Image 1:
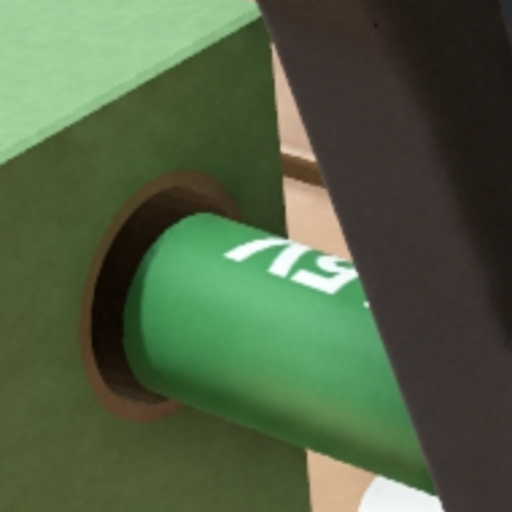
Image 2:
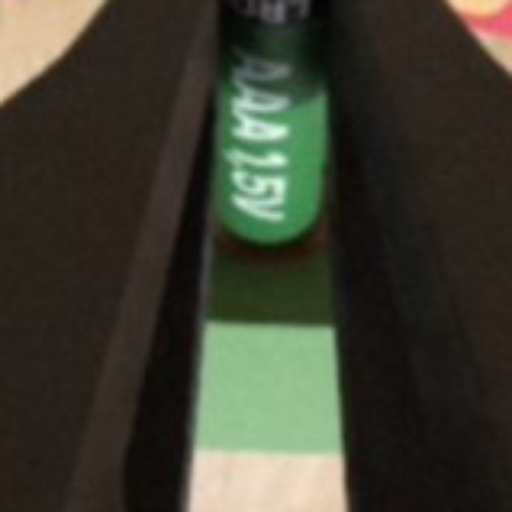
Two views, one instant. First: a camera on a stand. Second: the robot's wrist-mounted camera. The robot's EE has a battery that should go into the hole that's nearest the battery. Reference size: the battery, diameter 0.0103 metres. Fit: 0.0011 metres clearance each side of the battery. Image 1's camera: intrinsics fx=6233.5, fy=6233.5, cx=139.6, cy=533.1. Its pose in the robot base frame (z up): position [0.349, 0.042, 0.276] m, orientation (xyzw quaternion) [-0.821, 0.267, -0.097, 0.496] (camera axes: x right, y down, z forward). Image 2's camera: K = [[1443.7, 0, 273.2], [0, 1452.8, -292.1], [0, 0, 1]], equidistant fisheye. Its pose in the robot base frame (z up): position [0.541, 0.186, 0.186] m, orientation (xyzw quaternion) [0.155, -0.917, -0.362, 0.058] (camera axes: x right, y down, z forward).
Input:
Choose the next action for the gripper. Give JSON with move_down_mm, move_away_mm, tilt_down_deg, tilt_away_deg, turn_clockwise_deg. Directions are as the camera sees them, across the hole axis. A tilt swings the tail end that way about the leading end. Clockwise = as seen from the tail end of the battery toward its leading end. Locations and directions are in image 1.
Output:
{"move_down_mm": 0.0, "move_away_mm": -0.5, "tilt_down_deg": -3, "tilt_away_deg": -2, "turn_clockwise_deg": 0}
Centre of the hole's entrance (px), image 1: (164, 296)
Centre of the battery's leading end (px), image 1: (176, 300)
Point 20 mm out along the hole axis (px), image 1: (452, 381)
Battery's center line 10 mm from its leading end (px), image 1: (319, 351)
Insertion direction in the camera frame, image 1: [-0.76, -0.25, 0.60]
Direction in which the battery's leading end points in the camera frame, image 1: [-0.77, -0.30, 0.56]
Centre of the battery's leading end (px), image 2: (267, 199)
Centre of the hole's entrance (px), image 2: (270, 204)
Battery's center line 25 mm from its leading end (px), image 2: (272, 46)
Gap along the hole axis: 1 mm
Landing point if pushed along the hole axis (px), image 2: (267, 202)
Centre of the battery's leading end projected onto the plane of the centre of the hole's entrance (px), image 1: (169, 298)
